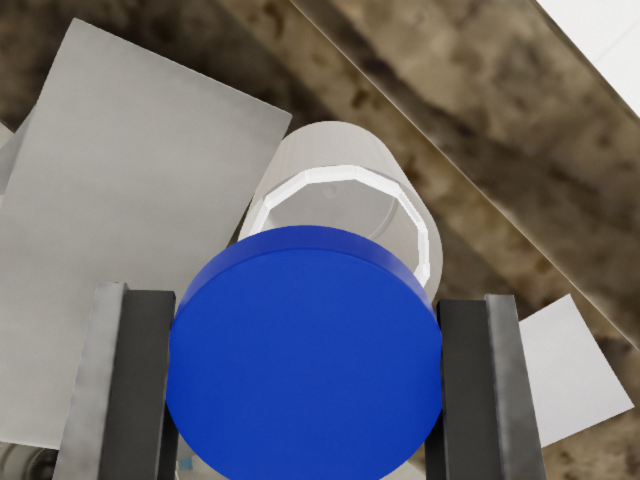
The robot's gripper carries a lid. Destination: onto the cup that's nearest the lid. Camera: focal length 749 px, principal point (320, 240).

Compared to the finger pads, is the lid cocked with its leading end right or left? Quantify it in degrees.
0°
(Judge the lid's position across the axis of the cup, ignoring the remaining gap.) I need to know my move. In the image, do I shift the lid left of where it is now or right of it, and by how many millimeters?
Right of it, 7.2 mm
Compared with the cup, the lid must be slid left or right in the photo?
Right
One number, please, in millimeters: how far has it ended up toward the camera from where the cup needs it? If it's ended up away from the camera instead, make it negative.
-2.0 mm
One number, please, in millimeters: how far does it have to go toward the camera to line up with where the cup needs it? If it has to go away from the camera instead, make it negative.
+2.0 mm
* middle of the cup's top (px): (338, 261)
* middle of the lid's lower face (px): (305, 351)
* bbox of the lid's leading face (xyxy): [171, 225, 437, 462]
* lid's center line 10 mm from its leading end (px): (305, 381)
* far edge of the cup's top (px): (342, 344)
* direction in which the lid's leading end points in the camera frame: [-0.02, -0.35, 0.94]
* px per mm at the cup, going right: 4.7
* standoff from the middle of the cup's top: 3.44 cm
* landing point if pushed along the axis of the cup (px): (305, 272)
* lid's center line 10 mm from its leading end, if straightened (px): (305, 382)
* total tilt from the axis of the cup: 0°
